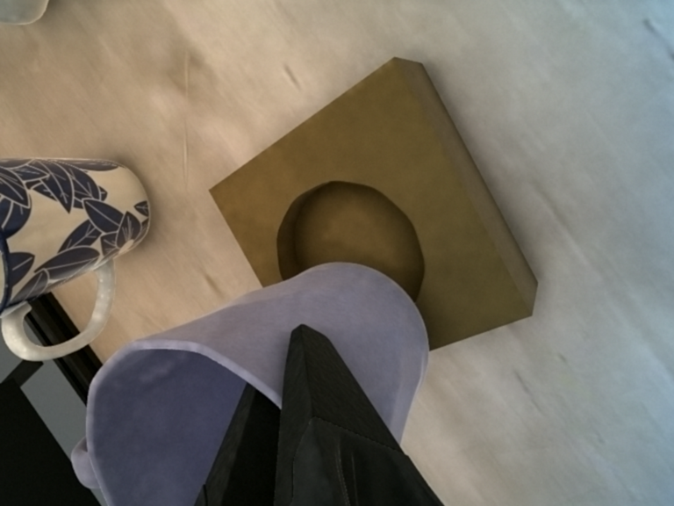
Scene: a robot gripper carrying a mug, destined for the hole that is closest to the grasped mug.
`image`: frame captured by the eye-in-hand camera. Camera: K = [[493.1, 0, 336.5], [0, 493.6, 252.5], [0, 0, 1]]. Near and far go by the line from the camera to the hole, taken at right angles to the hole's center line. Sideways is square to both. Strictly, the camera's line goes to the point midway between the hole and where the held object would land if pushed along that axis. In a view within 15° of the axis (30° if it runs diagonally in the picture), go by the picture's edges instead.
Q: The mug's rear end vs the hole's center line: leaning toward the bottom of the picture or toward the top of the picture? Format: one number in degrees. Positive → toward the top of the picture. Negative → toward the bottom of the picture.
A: 1
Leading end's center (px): [352, 337]
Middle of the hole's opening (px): [345, 261]
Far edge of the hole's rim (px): [298, 306]
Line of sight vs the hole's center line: 30 degrees
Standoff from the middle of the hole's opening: 14.7 mm
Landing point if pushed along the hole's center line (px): [365, 323]
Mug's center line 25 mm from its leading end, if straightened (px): [328, 363]
